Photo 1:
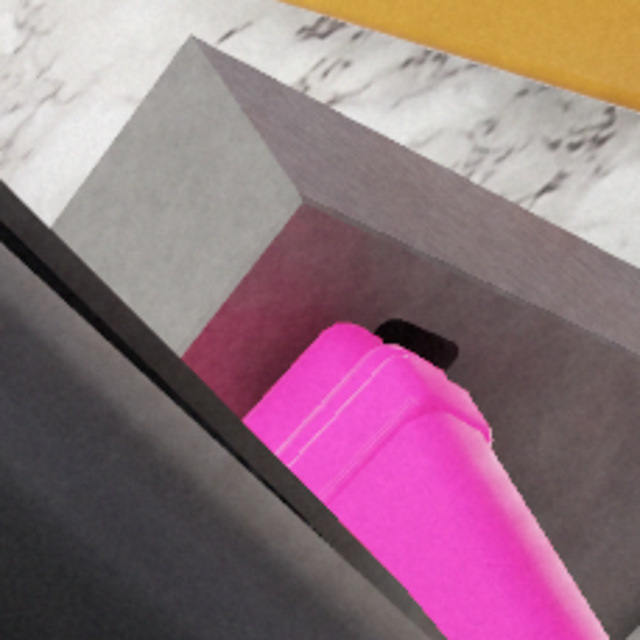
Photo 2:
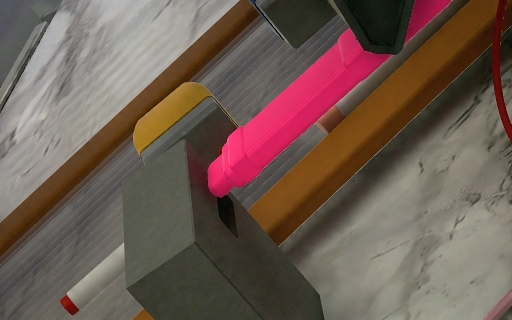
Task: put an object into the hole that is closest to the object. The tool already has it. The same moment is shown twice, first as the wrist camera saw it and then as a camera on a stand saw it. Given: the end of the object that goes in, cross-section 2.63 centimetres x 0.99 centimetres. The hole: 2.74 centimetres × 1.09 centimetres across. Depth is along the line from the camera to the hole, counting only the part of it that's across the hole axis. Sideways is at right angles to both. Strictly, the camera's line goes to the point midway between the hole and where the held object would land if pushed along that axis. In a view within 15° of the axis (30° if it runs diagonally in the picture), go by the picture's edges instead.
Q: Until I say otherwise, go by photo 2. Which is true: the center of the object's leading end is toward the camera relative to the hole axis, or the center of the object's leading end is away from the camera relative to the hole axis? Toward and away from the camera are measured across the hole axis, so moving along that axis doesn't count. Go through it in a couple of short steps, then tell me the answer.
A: Photo 2: leading end at x=212, y=184, hole at x=226, y=209
Photo 1: leading end at x=294, y=392, hole at x=340, y=435
Let g be the gap along the axis, d the offset away from photo 2's camera, and s the offset downward in photo 2
s ≈ -9.9 mm
In photo 2 it looks 0.7 mm out along the axis: 0.97 g + 0.24 d = 0.7
In photo 1 it looks -1.6 mm across the axis (right is positive): 1.0 d + 0.03 s = -1.6
Solving: g = 1.0 mm, d = -1.3 mm
Answer: Toward
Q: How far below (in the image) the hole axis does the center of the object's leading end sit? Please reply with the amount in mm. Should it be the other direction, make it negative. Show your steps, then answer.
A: Leading end at x=212, y=184, hole at x=226, y=209
Gap along the axis ≈ 1.1 mm
Pushed straight in, it lands at x=209, y=186
Its miss has a component of 28.7 px up in the image
Scale that way ≈ 2.89 px/mm
Offset = 28.7 / 2.89 = 9.9 mm
Answer: -9.9
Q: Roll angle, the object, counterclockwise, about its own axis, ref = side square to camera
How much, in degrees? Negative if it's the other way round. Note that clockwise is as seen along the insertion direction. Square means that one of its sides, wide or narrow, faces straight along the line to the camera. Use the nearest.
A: 19
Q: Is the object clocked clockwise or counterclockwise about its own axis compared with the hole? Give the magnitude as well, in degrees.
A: Clockwise, 4°
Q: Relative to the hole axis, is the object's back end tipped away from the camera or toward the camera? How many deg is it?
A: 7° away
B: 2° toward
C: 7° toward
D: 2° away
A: B
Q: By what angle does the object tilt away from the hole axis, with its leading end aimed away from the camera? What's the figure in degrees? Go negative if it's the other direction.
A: 2
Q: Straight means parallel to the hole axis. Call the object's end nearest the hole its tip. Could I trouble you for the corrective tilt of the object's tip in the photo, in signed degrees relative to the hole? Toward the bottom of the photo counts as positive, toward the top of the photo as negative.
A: -7°
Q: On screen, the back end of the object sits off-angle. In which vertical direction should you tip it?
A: Down
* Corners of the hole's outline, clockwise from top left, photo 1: x=389, y=313, x=466, y=347, x=296, y=546, x=216, y=521
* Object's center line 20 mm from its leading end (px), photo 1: x=364, y=531
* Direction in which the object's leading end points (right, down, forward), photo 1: [-0.26, -0.56, 0.79]
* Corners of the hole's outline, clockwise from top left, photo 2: x=214, y=180, x=233, y=201, x=238, y=240, x=219, y=218
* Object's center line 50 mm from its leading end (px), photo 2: x=317, y=90
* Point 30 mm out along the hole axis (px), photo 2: x=296, y=162
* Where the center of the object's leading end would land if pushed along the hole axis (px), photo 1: x=290, y=384
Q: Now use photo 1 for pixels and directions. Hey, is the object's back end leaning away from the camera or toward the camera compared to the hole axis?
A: Toward
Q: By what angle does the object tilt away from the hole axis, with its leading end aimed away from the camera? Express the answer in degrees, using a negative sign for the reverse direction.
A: 7
